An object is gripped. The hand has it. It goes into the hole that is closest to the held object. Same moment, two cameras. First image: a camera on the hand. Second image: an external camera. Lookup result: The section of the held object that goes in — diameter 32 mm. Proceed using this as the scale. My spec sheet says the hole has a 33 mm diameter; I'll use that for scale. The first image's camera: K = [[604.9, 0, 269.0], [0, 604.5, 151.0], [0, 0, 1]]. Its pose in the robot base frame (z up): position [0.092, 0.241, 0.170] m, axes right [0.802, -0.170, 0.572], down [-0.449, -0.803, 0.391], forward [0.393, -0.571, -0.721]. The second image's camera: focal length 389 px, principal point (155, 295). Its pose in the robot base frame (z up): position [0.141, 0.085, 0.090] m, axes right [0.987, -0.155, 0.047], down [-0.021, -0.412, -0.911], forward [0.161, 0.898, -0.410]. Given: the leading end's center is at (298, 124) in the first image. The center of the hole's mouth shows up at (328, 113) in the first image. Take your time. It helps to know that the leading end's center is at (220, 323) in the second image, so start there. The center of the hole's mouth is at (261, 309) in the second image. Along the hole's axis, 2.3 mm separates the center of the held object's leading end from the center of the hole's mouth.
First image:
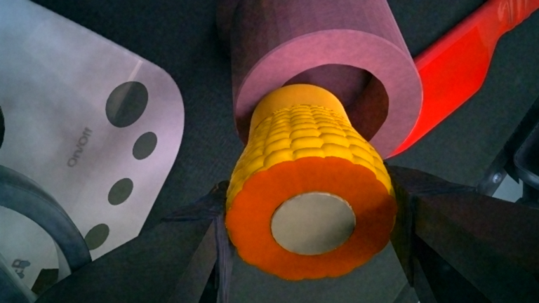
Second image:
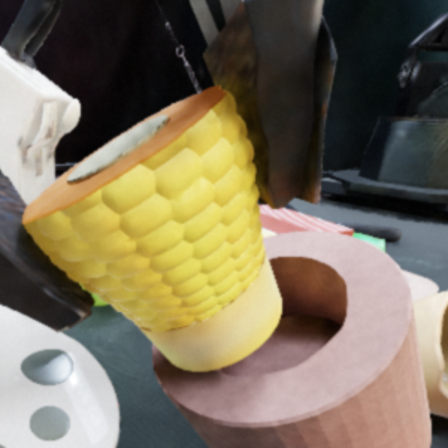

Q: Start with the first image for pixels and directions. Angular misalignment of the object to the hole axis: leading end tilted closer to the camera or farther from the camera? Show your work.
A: If it were straight, the object would be seen about 40° from end-on
It's seen about 35° from end-on
Its back end leans 40 - 35 = 5° closer to the camera, so its leading end points farther from the camera
Answer: farther
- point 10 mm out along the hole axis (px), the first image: (334, 137)
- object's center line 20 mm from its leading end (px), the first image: (305, 170)
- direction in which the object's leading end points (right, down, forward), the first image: [-0.04, -0.60, 0.80]
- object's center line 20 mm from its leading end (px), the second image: (174, 246)
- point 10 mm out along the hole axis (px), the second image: (245, 274)
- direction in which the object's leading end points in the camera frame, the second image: [0.50, 0.74, 0.46]
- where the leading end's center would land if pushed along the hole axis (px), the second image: (224, 330)
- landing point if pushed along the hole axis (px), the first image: (297, 118)
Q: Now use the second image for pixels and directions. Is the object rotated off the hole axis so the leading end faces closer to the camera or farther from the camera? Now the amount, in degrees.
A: 5° closer
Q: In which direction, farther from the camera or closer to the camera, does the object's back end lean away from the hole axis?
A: farther
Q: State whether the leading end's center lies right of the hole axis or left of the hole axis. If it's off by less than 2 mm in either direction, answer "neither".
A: left
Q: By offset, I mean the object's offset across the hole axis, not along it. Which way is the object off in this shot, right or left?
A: It's off to the left.
